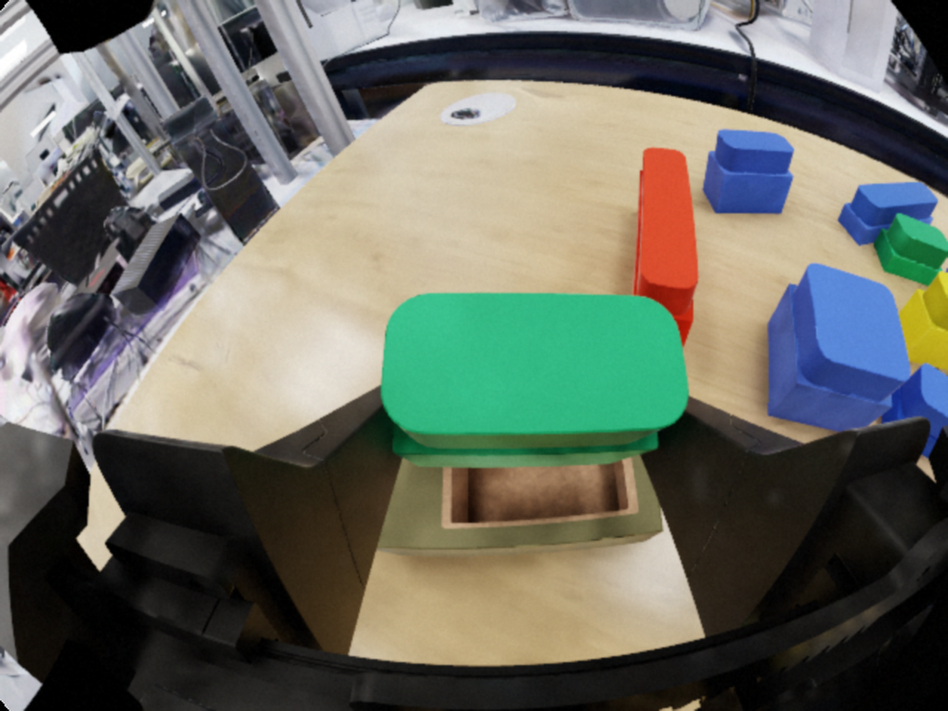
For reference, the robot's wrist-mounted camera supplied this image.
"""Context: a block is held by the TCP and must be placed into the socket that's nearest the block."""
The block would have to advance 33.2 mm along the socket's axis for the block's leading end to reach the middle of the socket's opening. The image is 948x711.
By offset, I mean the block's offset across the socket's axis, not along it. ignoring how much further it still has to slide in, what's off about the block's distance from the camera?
it's too far
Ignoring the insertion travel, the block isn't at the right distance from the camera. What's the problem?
It's too far from the camera.
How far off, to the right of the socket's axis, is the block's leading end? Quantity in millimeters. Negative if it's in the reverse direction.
-0.6
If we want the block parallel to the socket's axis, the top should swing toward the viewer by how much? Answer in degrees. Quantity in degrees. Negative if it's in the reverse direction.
-15
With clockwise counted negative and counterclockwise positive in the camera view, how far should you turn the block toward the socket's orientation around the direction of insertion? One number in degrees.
+2°
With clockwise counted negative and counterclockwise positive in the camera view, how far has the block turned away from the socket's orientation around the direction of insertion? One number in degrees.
-2°
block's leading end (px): (515, 419)
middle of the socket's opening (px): (536, 473)
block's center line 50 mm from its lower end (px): (536, 372)
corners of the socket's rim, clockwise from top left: (452, 437), (616, 420), (628, 509), (450, 523)
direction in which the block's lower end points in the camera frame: [0.01, 0.34, 0.94]
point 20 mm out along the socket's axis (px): (531, 458)
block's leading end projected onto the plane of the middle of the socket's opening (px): (526, 450)
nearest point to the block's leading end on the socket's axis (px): (527, 446)
